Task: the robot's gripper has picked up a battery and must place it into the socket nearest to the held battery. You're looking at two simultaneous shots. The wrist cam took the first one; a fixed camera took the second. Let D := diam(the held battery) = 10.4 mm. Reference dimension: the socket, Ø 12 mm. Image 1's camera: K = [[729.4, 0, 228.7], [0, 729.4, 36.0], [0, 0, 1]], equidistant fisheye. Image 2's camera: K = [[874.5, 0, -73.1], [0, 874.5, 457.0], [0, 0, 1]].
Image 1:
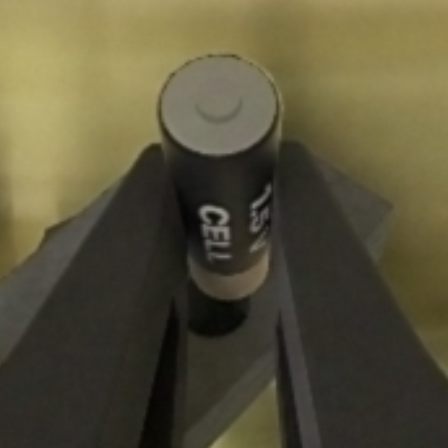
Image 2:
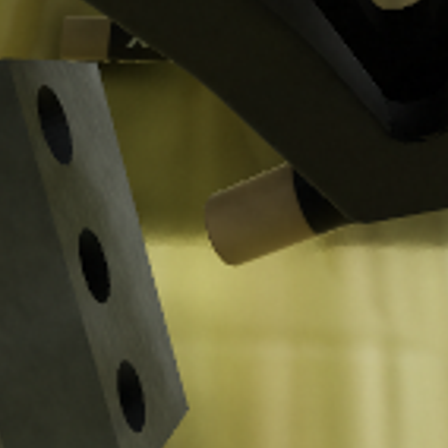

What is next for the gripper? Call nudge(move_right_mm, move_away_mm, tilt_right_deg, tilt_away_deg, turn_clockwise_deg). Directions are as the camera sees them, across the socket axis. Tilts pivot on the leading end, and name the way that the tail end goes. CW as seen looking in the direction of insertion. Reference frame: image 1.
nudge(-3.2, 3.9, -1, 11, 0)
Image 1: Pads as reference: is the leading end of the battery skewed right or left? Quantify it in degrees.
1 degree left
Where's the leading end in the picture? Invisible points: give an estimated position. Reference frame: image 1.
(229, 264)
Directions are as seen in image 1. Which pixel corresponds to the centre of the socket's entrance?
(212, 303)
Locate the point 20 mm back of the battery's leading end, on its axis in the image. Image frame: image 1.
(225, 209)
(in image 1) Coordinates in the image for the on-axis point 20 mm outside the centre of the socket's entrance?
(201, 243)
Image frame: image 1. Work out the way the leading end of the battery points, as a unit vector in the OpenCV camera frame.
[0.02, 0.58, 0.82]
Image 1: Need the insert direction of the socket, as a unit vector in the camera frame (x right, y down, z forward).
[0.06, 0.71, 0.70]
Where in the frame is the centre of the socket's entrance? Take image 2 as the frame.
(94, 265)
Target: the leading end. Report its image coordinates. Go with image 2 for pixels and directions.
(220, 232)
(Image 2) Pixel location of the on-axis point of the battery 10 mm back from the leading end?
(292, 203)
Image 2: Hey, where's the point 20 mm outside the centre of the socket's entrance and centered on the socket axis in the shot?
(225, 227)
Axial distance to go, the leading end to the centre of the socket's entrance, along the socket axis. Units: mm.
20 mm
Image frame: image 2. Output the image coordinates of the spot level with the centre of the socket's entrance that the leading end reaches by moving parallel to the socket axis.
(84, 271)
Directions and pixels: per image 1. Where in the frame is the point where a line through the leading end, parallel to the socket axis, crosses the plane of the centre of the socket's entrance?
(236, 322)
